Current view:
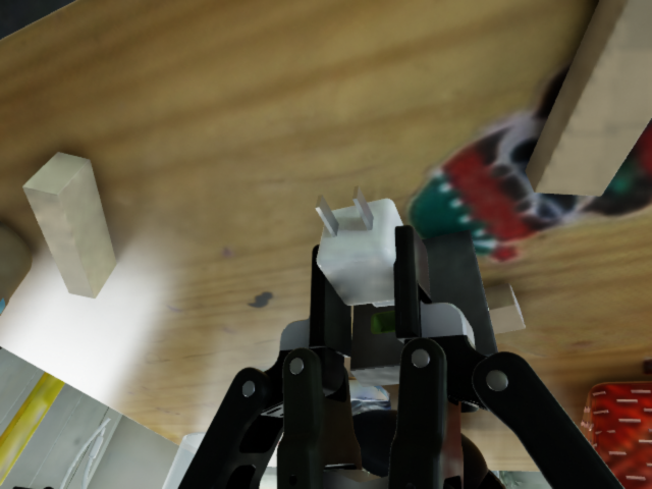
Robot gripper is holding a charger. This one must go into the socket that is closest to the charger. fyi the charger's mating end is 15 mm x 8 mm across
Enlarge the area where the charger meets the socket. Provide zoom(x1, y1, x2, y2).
zoom(290, 200, 440, 350)
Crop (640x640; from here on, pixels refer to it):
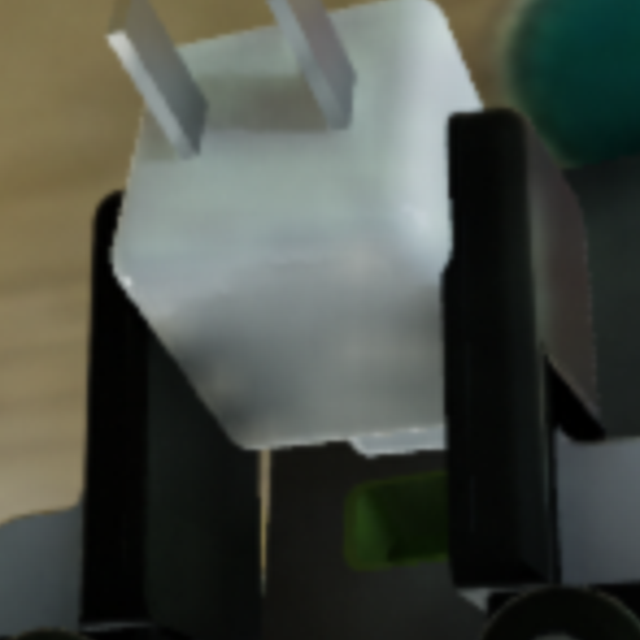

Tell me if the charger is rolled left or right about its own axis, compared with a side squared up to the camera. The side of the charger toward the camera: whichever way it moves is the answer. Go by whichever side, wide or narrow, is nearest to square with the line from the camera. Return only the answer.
Left

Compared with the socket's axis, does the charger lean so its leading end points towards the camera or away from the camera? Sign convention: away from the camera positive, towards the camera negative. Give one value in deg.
0

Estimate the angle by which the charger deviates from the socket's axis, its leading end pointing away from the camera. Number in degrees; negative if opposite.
0

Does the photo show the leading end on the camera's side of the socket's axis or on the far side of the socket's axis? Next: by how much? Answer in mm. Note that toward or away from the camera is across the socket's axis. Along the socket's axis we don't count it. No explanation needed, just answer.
Far side, 3 mm

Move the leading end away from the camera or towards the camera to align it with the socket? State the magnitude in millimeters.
Towards, 3 mm

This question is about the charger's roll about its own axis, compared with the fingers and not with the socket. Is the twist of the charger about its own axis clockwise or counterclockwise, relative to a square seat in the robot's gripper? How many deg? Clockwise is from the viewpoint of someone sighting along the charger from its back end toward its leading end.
0 degrees

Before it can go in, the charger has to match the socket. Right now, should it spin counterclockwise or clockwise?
counterclockwise

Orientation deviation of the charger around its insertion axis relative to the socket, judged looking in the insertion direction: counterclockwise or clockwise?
clockwise

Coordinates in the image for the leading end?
x=433, y=421

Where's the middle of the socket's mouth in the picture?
x=433, y=515

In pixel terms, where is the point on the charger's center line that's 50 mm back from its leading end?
x=234, y=54

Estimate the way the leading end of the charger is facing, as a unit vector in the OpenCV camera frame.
[0.41, 0.65, 0.64]

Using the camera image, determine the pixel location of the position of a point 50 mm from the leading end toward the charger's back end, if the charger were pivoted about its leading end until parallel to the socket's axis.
x=243, y=46

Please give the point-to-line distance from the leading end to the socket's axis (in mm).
5 mm
